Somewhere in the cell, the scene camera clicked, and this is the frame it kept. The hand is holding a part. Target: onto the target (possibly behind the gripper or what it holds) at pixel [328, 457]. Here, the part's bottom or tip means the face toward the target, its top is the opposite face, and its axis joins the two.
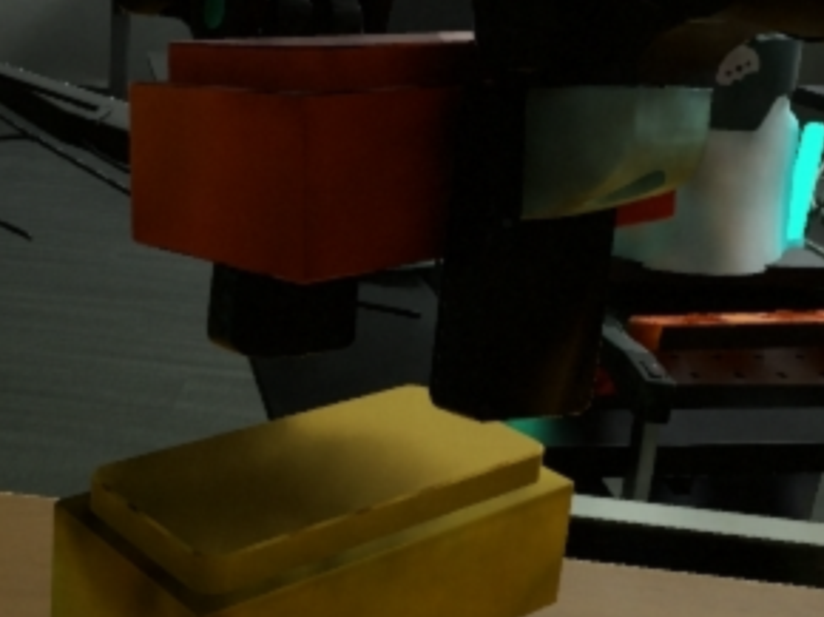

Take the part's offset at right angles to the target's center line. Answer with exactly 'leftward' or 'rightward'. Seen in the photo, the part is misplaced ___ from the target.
rightward
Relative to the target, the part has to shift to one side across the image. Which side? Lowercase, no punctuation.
left
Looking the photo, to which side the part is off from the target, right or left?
Right
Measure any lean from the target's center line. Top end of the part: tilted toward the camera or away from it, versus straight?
Away
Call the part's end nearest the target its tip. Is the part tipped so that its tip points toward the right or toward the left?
Its tip points toward the right.
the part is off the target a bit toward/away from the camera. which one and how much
away, 1.6 mm
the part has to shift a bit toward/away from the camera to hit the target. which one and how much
toward, 1.6 mm
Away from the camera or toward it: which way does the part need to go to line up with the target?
toward
